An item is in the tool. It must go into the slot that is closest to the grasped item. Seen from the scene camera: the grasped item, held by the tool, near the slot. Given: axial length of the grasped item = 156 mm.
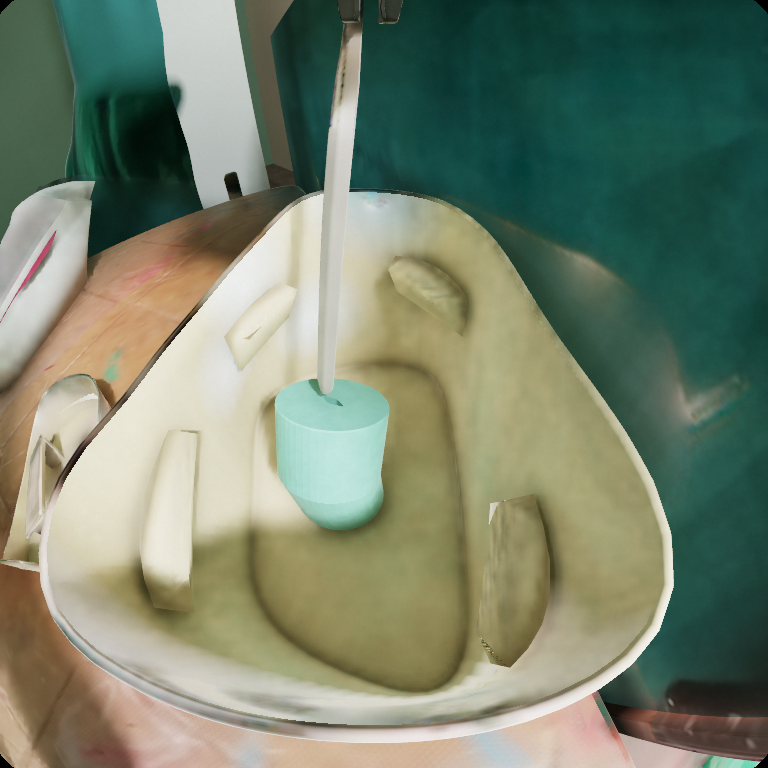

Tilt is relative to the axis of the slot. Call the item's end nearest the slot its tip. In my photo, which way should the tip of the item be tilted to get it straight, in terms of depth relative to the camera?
Toward the camera
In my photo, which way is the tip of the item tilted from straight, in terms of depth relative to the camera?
Away from the camera
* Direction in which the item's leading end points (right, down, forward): [-0.10, 0.84, 0.53]
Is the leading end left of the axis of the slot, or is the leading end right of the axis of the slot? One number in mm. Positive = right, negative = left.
-3
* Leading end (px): (324, 393)
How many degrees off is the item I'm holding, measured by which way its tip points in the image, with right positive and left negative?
2°
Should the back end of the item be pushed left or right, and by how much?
Right, 2°
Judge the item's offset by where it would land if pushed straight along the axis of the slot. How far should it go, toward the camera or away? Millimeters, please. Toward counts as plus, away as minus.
-2 mm
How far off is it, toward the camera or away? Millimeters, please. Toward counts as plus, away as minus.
+2 mm
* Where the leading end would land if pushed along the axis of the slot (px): (324, 402)
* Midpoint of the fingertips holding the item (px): (369, 21)
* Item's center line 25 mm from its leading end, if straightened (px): (328, 330)
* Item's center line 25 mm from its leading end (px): (326, 334)
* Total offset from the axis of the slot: 4 mm
